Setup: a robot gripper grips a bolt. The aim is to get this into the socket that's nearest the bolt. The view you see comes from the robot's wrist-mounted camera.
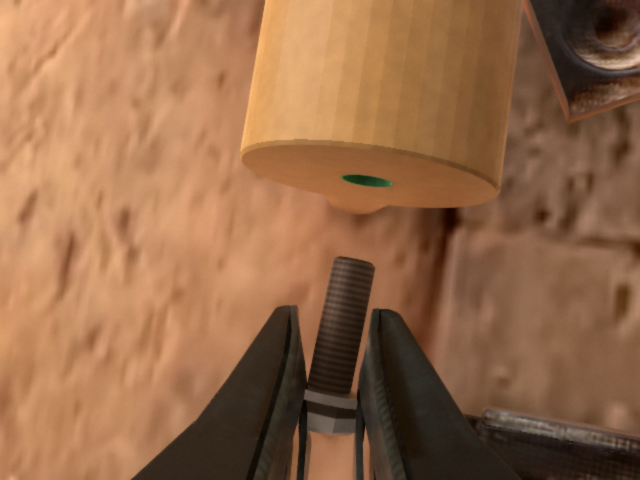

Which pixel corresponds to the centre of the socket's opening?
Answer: (367, 181)
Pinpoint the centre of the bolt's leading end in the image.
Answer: (354, 259)
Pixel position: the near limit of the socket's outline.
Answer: (367, 175)
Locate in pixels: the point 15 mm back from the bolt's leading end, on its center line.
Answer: (335, 354)
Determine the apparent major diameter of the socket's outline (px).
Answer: 49
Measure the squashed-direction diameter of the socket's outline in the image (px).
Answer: 10
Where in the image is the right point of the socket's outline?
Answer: (391, 184)
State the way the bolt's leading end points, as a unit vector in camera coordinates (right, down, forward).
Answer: [0.20, -0.97, 0.10]
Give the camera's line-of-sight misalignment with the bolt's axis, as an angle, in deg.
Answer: 85.6
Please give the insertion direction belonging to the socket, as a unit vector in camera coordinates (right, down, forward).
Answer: [0.15, -0.98, 0.10]
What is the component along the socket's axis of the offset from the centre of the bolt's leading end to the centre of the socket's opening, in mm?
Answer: 13.1
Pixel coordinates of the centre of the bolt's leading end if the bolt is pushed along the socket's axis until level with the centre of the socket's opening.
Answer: (366, 178)
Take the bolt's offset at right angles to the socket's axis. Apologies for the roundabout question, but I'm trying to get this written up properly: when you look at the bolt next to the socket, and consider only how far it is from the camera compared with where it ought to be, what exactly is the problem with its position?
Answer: It's too close to the camera
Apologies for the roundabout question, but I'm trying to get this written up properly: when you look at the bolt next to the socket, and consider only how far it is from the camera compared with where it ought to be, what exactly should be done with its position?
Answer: Move it farther from the camera
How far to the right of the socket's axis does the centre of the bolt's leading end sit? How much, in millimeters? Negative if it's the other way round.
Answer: -0.1
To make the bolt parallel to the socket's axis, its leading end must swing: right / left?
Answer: left
